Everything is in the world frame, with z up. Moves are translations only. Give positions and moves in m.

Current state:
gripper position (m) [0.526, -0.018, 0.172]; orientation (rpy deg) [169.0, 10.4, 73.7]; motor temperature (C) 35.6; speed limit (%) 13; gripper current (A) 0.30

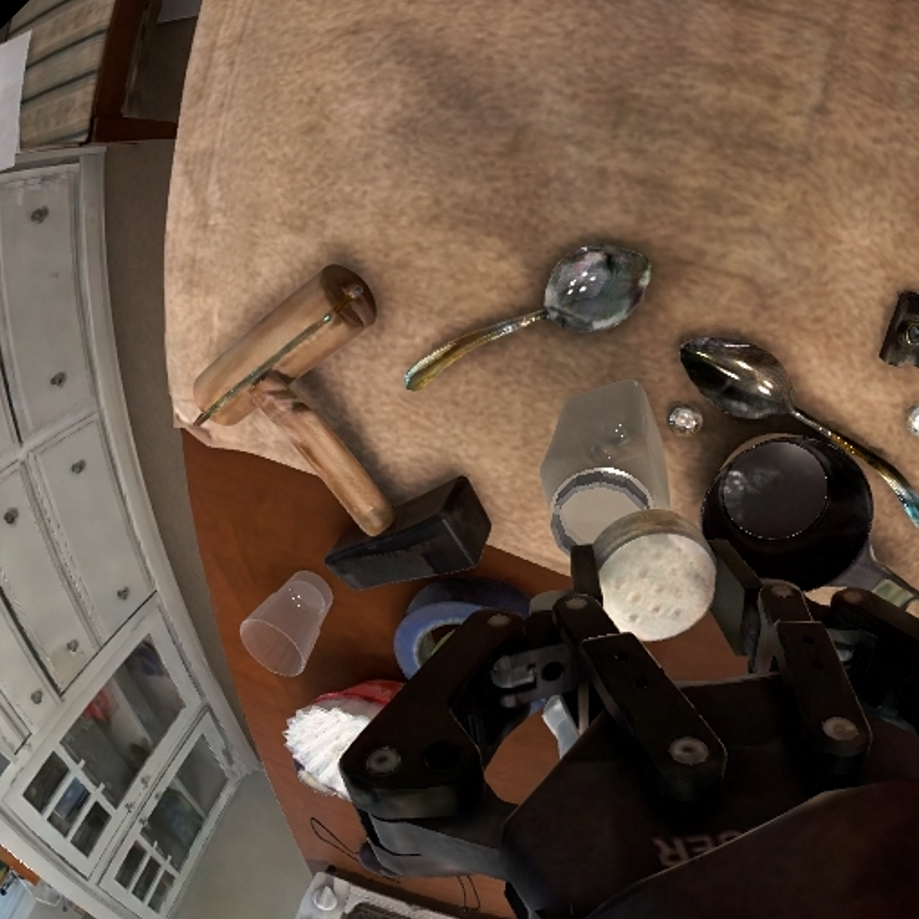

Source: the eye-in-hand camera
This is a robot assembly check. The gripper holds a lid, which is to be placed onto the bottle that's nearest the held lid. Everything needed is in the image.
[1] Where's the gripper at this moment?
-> [0.526, -0.018, 0.172]

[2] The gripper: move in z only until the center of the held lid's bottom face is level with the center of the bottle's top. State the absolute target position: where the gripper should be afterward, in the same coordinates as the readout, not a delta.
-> [0.526, -0.018, 0.157]

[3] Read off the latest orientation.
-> [169.0, 10.4, 73.7]
